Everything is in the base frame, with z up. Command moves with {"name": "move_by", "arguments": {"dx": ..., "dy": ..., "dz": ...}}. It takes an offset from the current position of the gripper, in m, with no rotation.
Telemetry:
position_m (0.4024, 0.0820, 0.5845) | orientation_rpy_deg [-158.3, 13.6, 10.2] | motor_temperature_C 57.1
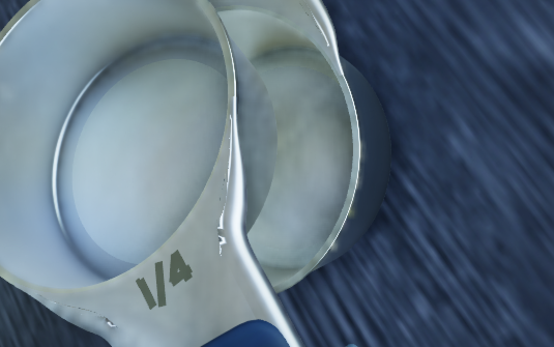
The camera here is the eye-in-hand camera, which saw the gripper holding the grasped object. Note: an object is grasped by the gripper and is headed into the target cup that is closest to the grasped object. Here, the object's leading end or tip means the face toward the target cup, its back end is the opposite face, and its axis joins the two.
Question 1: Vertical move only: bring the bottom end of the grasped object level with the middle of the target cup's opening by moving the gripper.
{"name": "move_by", "arguments": {"dx": 0.0000, "dy": 0.0000, "dz": -0.0150}}
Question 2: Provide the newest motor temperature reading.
57.1 C
